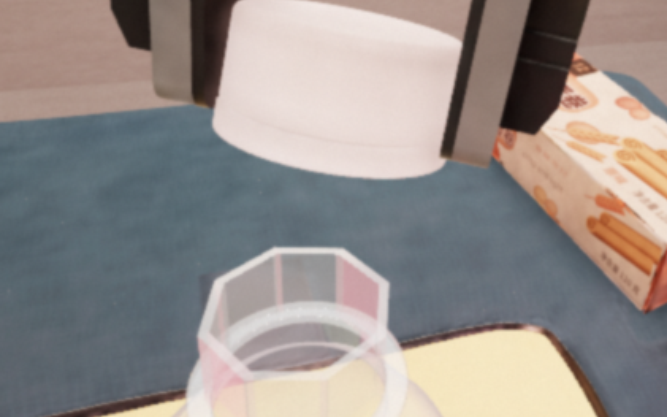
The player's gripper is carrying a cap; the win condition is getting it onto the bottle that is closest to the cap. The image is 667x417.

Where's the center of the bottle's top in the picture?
(298, 307)
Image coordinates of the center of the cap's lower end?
(333, 139)
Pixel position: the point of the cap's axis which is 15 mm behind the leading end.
(352, 34)
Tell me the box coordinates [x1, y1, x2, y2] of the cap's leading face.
[212, 106, 445, 179]
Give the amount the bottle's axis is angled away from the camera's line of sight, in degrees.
44.1 degrees
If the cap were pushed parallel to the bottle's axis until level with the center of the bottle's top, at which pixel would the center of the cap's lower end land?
(332, 251)
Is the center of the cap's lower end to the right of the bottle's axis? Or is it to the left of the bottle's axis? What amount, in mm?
Right, 5 mm
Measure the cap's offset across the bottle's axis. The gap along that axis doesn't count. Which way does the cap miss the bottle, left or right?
right
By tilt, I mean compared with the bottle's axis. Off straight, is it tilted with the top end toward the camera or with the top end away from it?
Top away
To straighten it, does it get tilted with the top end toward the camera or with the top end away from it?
Top toward
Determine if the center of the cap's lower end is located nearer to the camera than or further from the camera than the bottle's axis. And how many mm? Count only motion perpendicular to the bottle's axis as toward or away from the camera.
Further, 11 mm
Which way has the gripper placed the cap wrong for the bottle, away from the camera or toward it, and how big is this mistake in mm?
Away from the camera, 11 mm.
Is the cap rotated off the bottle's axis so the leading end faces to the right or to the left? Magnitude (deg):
Left, 10.2 degrees
